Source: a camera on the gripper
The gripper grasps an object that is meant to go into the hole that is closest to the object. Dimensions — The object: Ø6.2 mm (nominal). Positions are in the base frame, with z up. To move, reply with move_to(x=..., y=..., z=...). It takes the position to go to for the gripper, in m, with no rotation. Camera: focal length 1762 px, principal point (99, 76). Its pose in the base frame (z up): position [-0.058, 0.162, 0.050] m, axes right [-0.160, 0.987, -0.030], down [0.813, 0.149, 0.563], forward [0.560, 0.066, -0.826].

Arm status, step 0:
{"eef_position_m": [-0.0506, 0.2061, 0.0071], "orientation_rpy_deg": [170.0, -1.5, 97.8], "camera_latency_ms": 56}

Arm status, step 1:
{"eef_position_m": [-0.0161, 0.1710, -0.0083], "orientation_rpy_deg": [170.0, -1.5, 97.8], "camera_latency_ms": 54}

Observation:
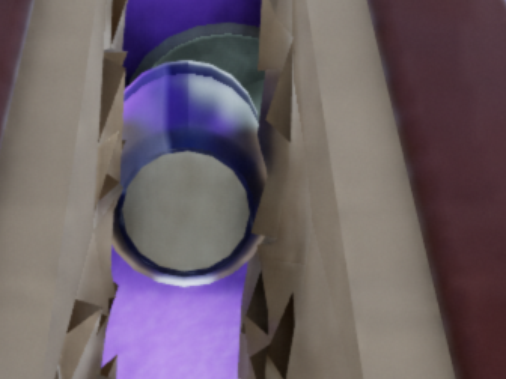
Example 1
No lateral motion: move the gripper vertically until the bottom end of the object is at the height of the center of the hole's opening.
move_to(x=-0.0161, y=0.1710, z=-0.0096)
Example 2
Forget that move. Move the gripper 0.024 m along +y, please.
move_to(x=-0.0161, y=0.1950, z=-0.0083)
